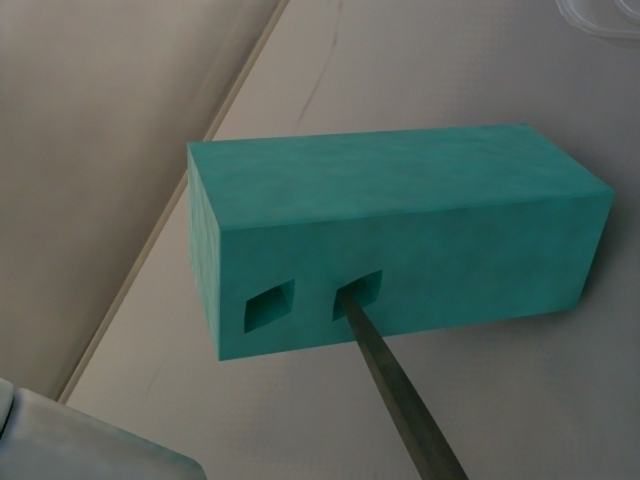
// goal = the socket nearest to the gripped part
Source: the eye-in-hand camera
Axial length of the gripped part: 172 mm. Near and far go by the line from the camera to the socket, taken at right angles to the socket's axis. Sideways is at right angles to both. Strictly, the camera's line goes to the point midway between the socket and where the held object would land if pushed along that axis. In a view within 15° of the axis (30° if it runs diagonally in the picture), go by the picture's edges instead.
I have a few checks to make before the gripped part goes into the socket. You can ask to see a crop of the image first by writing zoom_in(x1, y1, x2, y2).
zoom_in(210, 230, 410, 430)
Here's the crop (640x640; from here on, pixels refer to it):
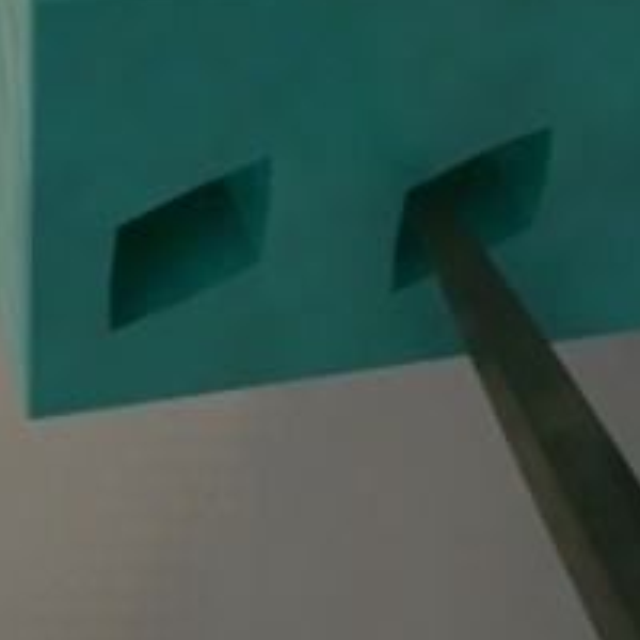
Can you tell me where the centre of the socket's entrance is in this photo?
(471, 208)
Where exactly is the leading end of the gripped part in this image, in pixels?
(423, 199)
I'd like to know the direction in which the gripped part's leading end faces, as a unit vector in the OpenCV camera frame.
[-0.33, -0.59, 0.74]
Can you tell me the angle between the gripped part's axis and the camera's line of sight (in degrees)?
47°
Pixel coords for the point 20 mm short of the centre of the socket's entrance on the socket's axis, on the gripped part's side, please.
(602, 433)
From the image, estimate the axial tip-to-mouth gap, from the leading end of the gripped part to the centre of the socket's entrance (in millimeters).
0.9 mm
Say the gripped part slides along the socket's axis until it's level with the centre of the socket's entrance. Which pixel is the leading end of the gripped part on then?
(418, 190)
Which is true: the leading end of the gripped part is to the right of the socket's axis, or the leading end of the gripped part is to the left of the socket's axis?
left
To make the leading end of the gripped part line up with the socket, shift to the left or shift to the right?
right
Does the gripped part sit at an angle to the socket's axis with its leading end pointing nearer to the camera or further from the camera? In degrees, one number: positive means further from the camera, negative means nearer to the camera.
-5
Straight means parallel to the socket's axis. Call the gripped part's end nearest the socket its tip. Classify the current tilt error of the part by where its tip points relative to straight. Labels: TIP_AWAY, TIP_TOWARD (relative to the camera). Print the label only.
TIP_TOWARD
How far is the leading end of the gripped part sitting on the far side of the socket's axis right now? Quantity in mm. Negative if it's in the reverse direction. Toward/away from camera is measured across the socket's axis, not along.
-3.4
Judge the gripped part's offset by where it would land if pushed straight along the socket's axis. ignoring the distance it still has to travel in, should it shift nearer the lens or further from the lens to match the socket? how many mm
further from the lens, 3.4 mm
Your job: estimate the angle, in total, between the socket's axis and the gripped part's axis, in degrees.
5°
